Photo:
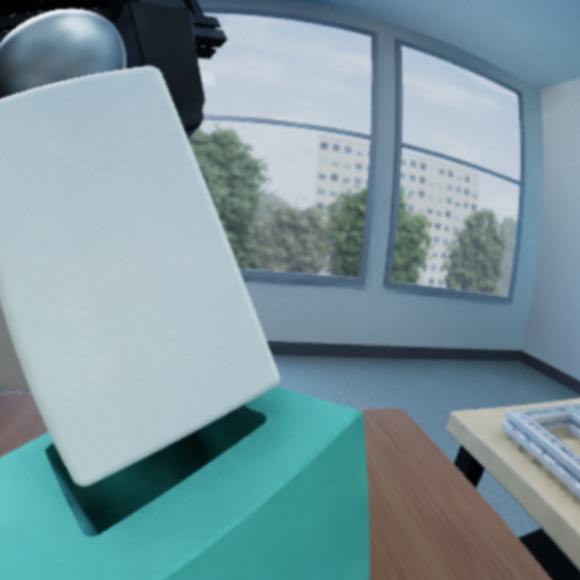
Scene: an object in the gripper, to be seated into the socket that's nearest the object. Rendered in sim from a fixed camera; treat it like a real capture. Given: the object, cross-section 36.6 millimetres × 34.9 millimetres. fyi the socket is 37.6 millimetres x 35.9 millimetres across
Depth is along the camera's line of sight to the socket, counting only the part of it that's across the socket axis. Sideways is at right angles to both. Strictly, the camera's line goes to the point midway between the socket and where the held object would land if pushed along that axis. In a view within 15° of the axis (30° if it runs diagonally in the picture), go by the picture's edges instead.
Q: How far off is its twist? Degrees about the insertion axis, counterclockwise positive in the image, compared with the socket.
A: -10
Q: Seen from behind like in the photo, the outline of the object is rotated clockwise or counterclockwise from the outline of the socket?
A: clockwise
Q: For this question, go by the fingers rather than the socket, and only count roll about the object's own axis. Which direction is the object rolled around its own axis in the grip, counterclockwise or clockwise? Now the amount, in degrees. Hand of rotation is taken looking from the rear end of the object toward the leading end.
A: 9 degrees clockwise
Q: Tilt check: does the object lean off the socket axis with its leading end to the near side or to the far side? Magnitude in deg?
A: 1 degree to the near side
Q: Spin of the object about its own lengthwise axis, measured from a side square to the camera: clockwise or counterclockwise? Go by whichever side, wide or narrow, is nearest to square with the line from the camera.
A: counterclockwise
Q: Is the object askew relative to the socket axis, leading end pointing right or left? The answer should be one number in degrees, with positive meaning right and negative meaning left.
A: +2
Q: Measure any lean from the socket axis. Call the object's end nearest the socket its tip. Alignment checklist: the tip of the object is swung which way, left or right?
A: right
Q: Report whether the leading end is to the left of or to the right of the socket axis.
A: right
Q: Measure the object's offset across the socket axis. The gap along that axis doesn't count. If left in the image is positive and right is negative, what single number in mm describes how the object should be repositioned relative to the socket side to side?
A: +5.6 mm
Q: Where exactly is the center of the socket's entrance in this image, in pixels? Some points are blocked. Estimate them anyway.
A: [141, 438]
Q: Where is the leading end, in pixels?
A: [156, 401]
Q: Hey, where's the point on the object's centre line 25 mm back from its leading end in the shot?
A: [107, 275]
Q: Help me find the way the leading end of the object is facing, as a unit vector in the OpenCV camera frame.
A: [0.26, 0.91, 0.33]
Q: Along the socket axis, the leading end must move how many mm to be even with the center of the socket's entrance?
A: 6.2 mm
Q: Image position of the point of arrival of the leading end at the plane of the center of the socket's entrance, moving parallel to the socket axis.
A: [167, 427]
